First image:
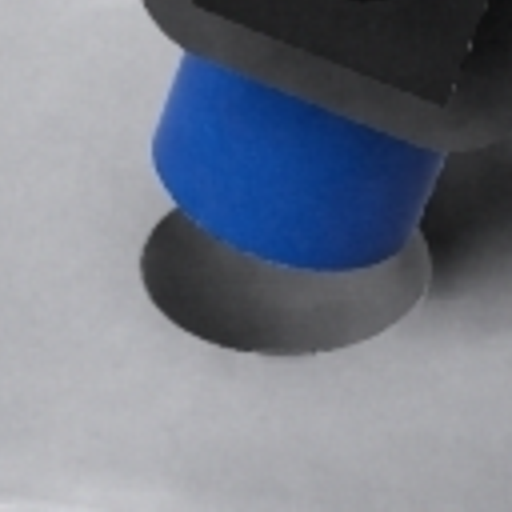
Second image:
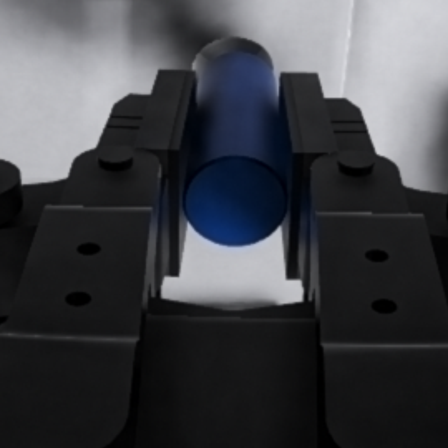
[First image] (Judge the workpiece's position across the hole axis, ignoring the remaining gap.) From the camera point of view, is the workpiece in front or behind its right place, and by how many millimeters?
In front, 0.7 mm
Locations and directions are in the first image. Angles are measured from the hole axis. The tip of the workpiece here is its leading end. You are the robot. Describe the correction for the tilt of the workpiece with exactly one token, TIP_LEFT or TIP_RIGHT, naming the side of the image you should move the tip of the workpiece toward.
TIP_RIGHT
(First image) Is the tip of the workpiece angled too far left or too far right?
Too far left
